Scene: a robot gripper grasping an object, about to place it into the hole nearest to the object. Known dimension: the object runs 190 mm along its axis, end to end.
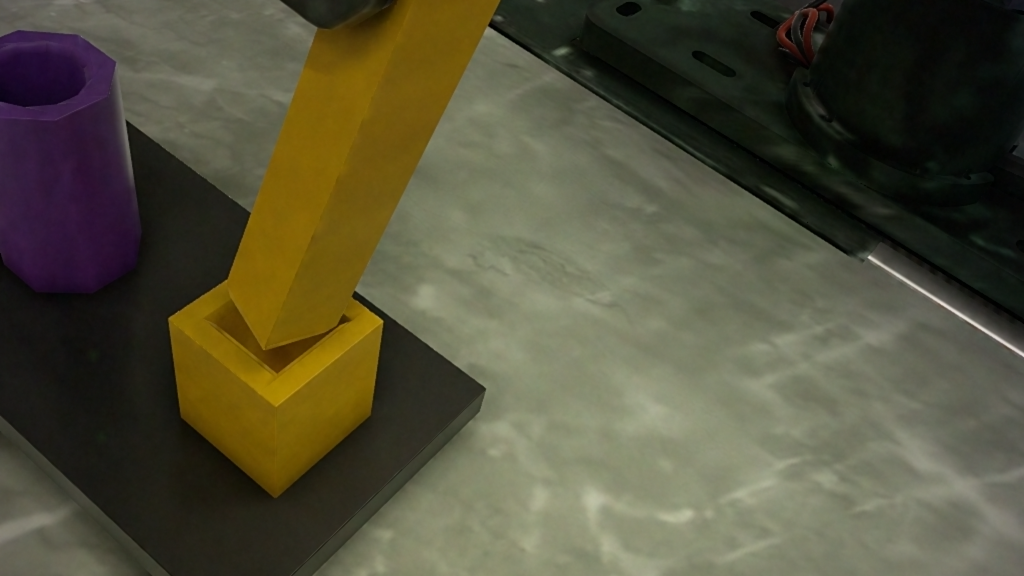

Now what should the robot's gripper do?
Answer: Swing the object's top 14.5 degrees left, pivoting on its lower end. Twist it 14.6 degrees counterclockwise, as seen from its top. Move the object 2.2 mm to the far side. Then slide it straight in.
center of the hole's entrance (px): [278, 319]
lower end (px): [278, 314]
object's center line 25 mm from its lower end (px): [321, 214]
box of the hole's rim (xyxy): [206, 268, 348, 375]
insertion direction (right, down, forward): [-0.19, 0.66, 0.73]
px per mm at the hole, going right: 5.9
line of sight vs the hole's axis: 39.2 degrees
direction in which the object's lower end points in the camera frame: [-0.43, 0.63, 0.65]
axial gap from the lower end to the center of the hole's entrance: 4.0 mm
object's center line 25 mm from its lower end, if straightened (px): [278, 208]
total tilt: 14.5 degrees
